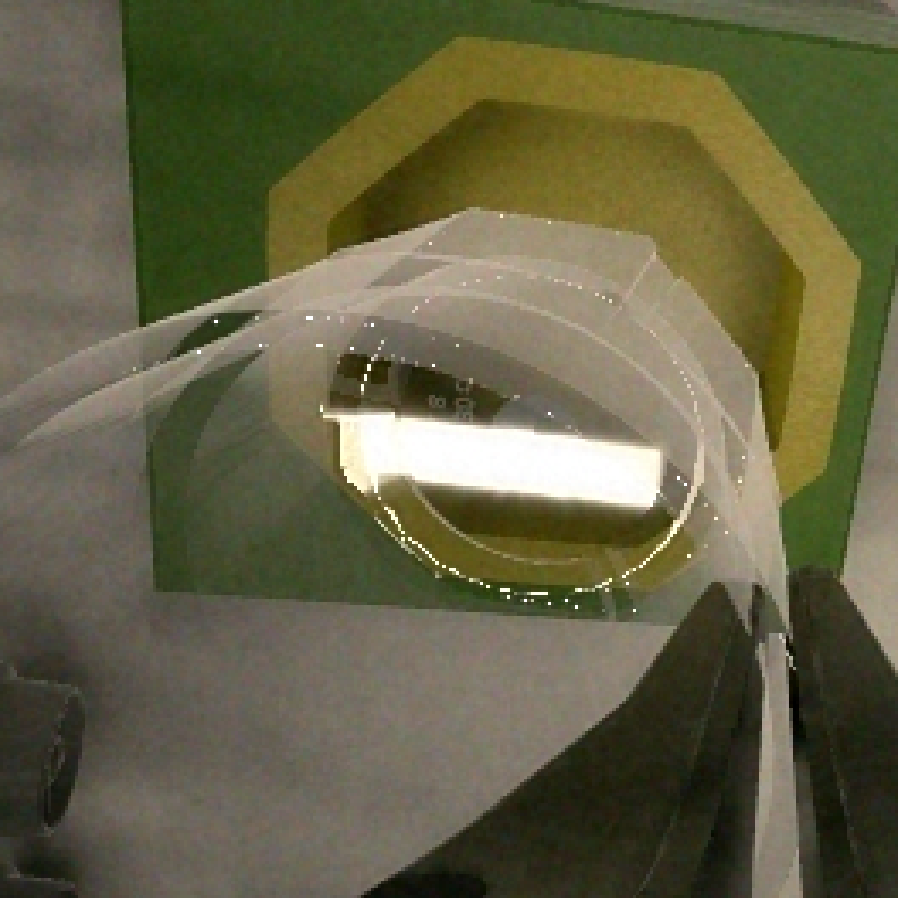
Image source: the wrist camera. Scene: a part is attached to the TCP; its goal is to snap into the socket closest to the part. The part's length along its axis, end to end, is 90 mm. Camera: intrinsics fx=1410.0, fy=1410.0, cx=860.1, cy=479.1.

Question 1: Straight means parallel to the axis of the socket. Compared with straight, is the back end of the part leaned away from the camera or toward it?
Toward the camera
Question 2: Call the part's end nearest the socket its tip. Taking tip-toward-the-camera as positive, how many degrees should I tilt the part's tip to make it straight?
3 degrees
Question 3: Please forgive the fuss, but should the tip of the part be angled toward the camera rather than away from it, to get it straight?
Yes
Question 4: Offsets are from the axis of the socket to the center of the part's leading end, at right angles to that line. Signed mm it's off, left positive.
2 mm
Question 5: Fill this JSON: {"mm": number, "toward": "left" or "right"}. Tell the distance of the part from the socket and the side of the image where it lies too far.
{"mm": 2, "toward": "left"}
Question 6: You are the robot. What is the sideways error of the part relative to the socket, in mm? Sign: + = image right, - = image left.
-2 mm
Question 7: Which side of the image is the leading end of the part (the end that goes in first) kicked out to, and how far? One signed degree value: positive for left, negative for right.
-8°
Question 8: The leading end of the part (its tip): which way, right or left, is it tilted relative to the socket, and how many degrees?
Right, 8°
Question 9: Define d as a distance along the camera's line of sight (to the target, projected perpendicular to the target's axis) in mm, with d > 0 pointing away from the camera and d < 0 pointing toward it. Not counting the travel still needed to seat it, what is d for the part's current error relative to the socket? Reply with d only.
11
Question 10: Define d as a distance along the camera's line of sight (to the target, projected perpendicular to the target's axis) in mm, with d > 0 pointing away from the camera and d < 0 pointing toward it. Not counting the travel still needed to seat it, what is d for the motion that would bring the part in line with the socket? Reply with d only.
-11
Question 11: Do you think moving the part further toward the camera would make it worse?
No
